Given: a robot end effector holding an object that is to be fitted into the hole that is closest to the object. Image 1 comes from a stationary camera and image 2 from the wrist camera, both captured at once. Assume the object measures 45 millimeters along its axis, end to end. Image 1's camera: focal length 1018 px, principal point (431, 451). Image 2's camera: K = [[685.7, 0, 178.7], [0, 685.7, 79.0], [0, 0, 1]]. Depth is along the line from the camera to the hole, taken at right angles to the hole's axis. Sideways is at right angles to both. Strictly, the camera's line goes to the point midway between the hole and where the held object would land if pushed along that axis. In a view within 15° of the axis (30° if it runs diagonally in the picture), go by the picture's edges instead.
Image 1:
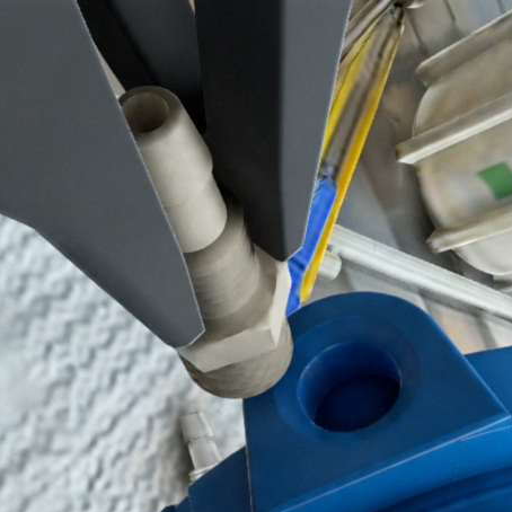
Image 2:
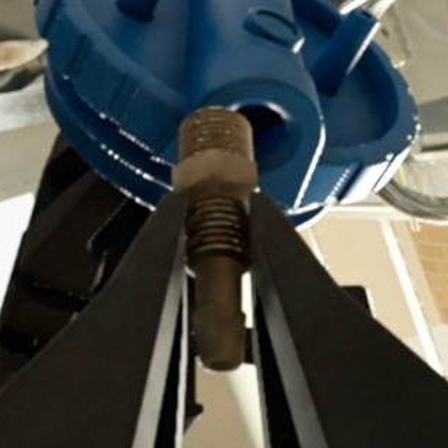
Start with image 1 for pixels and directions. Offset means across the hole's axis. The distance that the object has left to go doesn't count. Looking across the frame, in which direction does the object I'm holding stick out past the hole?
To the left.
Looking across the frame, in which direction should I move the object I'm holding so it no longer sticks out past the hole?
To the right.
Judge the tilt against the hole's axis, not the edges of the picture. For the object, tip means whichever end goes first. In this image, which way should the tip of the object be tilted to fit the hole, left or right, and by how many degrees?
Right, 5.1 degrees
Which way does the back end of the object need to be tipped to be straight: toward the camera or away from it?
The back end needs to be tipped away from the camera.
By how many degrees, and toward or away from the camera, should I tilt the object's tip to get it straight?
11.7 degrees, toward the camera.
